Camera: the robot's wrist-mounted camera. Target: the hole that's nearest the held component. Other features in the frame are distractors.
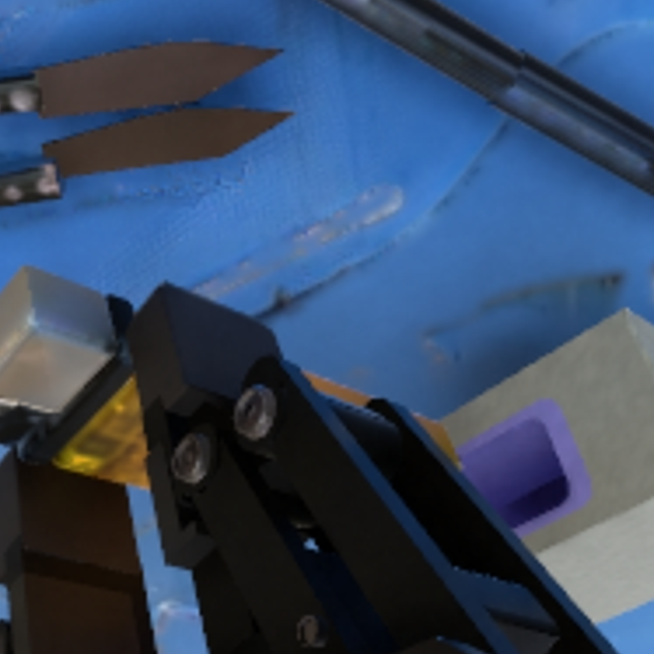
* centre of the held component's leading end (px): (406, 485)
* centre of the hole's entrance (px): (483, 493)
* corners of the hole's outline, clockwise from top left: (404, 489), (539, 411), (574, 497), (430, 571)
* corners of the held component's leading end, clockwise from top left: (348, 496), (445, 421), (470, 473), (367, 547)
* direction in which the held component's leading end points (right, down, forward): [0.74, 0.25, 0.63]
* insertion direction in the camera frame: [0.72, 0.25, 0.65]
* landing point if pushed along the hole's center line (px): (436, 494)
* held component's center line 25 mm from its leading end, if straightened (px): (306, 454)

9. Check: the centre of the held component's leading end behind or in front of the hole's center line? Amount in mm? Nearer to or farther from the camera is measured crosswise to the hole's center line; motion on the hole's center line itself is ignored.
9 mm behind

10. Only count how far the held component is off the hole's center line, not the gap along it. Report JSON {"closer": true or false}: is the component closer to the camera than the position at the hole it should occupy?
{"closer": false}

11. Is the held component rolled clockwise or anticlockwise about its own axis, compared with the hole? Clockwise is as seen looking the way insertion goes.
anticlockwise

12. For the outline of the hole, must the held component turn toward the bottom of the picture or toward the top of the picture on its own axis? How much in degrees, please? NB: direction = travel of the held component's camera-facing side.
6.3 degrees down

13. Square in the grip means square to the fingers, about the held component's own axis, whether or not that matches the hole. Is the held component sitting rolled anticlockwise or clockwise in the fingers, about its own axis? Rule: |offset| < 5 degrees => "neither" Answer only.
neither
